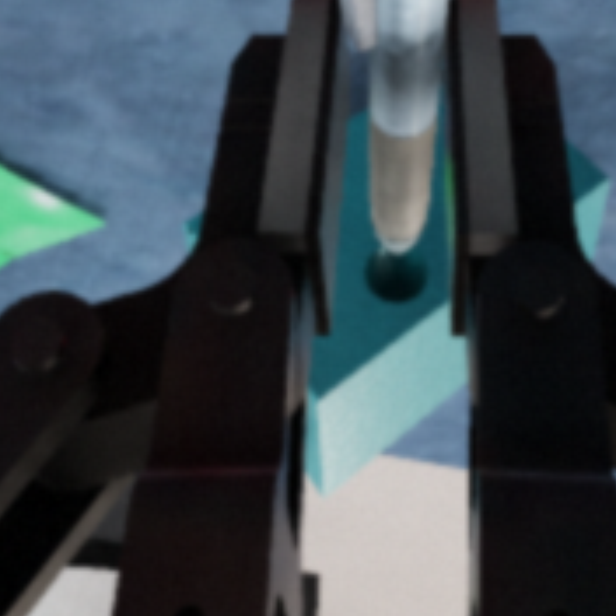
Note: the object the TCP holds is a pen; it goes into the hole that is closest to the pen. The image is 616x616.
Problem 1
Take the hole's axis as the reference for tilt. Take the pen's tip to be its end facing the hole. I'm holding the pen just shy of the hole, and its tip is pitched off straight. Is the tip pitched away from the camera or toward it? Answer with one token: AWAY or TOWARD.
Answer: AWAY
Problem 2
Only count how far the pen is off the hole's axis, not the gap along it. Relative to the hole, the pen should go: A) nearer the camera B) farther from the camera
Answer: B
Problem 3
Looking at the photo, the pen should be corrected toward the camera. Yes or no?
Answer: No
